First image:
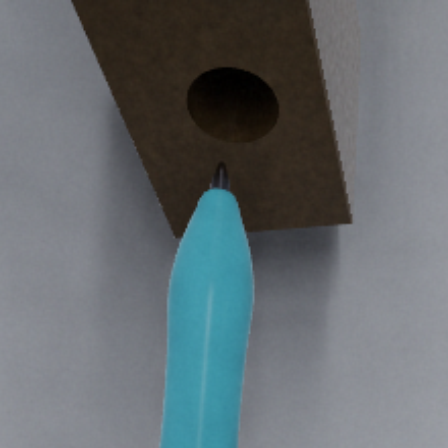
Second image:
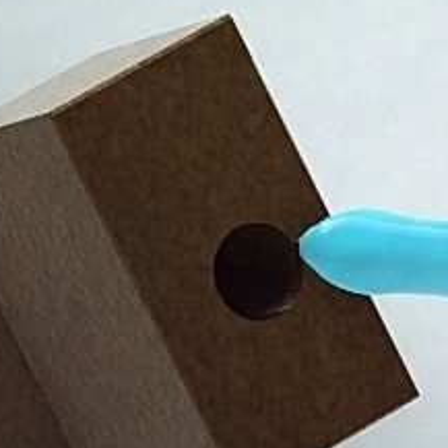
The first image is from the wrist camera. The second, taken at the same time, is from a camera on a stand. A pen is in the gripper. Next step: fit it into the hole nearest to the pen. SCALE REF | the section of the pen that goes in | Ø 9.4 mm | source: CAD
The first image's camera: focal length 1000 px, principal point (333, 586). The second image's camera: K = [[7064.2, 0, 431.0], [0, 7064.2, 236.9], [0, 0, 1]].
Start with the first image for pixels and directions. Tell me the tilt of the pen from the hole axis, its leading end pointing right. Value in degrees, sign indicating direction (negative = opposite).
-1

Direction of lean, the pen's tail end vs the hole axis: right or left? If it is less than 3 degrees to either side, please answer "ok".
ok

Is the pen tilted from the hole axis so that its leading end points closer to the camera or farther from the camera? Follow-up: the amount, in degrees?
9 degrees closer

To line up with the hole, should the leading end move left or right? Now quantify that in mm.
1 mm right

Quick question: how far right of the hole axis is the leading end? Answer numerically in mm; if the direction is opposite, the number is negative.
-1

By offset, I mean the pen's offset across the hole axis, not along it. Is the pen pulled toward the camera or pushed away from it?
pulled

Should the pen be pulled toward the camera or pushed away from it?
pushed
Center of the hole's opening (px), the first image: (232, 106)
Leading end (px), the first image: (222, 161)
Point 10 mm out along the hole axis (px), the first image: (226, 170)
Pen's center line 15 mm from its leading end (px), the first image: (212, 278)
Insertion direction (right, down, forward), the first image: [0.04, -0.93, 0.37]
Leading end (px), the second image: (293, 244)
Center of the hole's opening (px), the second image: (258, 271)
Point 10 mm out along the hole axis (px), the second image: (297, 262)
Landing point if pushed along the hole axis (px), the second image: (251, 254)
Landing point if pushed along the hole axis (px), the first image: (229, 92)
